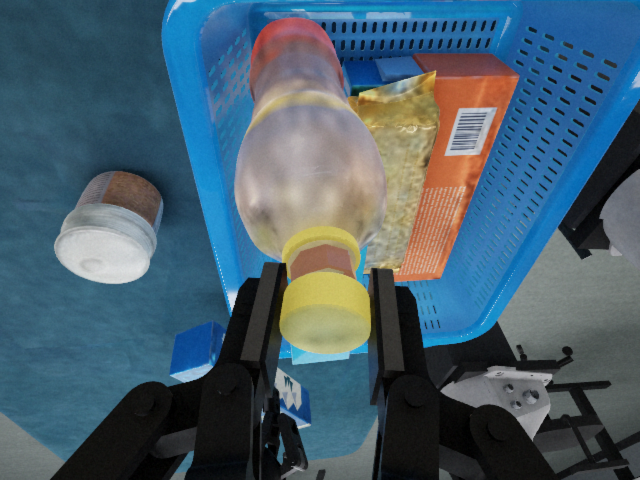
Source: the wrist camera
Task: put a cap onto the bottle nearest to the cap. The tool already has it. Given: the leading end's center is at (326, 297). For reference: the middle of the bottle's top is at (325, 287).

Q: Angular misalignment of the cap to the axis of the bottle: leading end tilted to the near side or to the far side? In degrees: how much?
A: 1 degree to the far side

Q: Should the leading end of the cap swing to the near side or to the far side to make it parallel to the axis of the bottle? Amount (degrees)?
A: 1 degree to the near side

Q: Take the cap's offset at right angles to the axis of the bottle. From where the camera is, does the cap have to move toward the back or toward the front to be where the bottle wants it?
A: back

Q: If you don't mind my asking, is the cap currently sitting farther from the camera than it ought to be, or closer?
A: closer

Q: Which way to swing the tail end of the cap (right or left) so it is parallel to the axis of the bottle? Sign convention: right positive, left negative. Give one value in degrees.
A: 8

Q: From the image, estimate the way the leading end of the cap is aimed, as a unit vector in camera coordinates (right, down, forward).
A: [0.05, -0.70, 0.71]

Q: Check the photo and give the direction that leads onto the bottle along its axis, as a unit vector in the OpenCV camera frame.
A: [-0.10, -0.71, 0.70]

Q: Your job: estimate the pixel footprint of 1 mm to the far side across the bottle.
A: 1.7

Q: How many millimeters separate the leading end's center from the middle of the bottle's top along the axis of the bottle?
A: 6.4 mm

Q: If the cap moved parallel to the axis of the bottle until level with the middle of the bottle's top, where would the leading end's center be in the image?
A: (324, 283)

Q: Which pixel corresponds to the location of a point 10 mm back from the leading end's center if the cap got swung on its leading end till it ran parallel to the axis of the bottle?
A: (329, 322)
